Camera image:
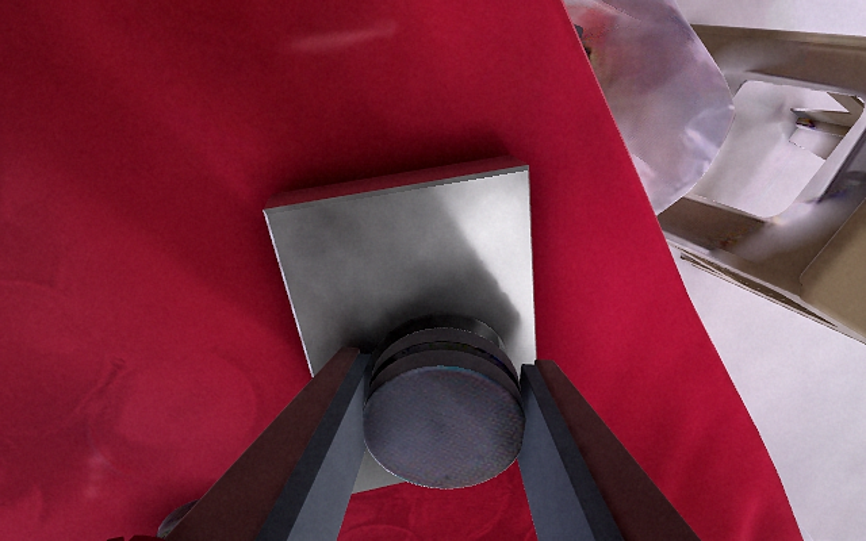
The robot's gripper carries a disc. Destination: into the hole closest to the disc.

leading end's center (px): (444, 389)
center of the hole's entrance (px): (438, 376)
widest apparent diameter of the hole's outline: 146 px
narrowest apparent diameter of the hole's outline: 118 px
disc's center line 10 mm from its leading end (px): (443, 421)
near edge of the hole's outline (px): (420, 316)
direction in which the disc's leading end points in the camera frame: [0.05, -0.44, 0.89]
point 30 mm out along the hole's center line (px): (467, 479)
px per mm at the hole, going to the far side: 3.4
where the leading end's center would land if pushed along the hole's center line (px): (440, 373)
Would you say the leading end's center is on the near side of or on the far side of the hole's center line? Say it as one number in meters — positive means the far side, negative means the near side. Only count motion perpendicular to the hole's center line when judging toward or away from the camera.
-0.0007
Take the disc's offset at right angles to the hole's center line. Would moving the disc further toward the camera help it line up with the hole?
No
